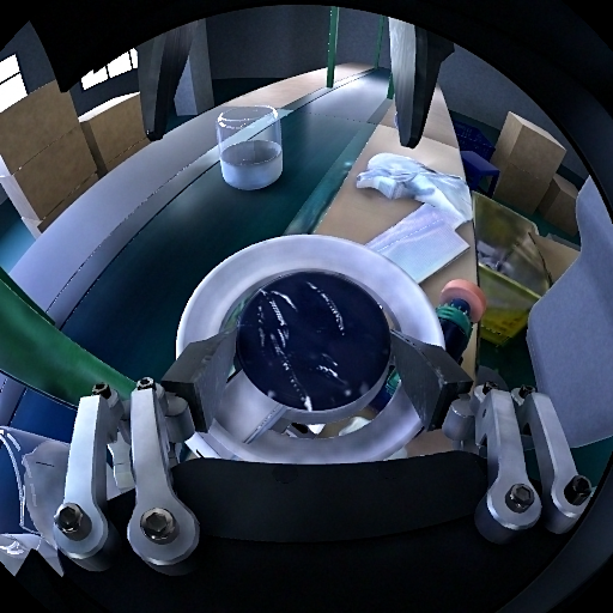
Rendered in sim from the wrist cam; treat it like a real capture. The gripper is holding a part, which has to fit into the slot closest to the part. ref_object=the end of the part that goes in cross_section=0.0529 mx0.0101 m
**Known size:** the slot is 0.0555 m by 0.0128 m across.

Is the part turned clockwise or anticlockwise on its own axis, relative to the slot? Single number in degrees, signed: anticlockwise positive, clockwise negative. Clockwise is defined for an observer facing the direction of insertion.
-2
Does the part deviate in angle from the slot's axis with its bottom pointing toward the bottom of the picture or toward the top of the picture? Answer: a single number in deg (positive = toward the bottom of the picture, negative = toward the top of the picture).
+1
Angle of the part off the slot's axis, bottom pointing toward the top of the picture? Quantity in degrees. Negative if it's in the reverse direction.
-1
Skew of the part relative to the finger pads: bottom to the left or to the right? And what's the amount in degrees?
0°
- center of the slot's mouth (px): [290, 417]
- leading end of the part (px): [301, 417]
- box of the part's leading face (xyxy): [283, 401, 320, 433]
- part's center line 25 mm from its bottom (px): [302, 412]
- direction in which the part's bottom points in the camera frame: [-0.04, 0.57, 0.82]
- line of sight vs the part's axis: 12°
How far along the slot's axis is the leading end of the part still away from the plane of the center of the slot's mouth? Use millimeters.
Hard to tell when looking along the axis: about 2 to 37 mm. A look from the side would settle it.
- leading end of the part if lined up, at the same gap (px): [289, 413]
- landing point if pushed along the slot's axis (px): [301, 420]
